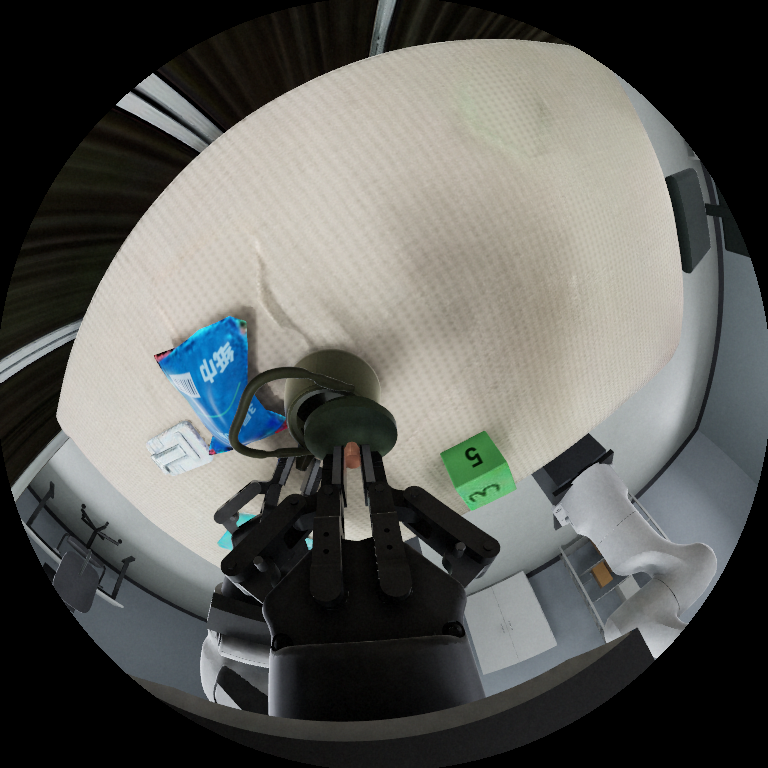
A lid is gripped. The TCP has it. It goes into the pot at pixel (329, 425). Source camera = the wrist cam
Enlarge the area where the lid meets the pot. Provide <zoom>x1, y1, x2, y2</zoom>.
<zoom>220, 280, 460, 520</zoom>
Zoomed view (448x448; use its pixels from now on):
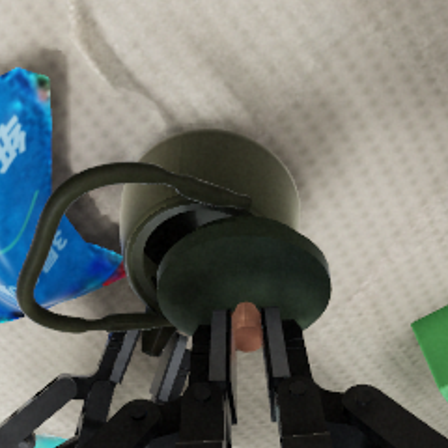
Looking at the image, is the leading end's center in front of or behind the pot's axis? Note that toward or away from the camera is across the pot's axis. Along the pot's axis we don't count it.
In front
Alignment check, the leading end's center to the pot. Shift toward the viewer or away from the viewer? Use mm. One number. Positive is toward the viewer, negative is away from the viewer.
-20.7
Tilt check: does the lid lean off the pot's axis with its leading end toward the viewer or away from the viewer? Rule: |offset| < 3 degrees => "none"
Toward
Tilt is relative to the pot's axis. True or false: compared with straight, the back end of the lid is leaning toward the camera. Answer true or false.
false
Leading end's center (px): [243, 269]
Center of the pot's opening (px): [204, 270]
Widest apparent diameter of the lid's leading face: 142 px
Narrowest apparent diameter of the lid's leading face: 97 px
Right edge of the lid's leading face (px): [313, 269]
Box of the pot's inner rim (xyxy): [130, 204, 278, 326]
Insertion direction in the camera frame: [-0.12, -0.44, 0.89]
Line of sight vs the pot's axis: 35 degrees
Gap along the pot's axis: 27.4 mm
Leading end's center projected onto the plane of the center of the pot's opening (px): [242, 233]
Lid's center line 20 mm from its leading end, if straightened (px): [244, 300]
